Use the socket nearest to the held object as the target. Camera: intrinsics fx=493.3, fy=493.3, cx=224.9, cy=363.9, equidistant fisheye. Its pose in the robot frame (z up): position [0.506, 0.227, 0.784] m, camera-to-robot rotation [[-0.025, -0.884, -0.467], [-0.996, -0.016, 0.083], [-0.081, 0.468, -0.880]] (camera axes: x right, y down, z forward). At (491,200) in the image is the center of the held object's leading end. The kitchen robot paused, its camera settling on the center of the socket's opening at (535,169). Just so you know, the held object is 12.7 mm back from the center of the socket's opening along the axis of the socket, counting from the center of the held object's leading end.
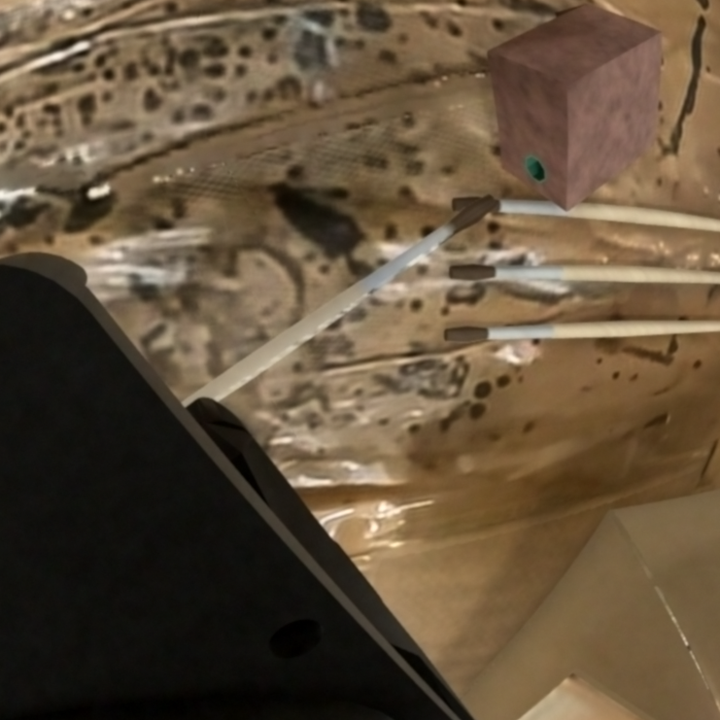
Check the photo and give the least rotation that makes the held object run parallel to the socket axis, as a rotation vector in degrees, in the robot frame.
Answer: [-1, 0, -1]
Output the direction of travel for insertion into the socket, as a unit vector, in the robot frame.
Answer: [0.52, -0.83, -0.21]
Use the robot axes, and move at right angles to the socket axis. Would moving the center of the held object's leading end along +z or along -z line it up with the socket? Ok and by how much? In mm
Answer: 8.0 mm +z
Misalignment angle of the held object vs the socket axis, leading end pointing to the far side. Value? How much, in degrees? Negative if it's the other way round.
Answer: 0
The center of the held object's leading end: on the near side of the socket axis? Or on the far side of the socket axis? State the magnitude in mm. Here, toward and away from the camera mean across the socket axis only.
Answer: 8.9 mm to the far side
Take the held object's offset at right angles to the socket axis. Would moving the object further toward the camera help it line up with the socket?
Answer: Yes
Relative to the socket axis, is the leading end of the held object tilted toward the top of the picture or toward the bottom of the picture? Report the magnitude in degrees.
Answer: 1° up
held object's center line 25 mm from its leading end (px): (424,247)
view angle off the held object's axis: 61°
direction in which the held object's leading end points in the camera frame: [0.82, -0.56, -0.12]
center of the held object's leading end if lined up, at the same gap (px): (503,190)
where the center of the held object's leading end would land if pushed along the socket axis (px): (522,179)
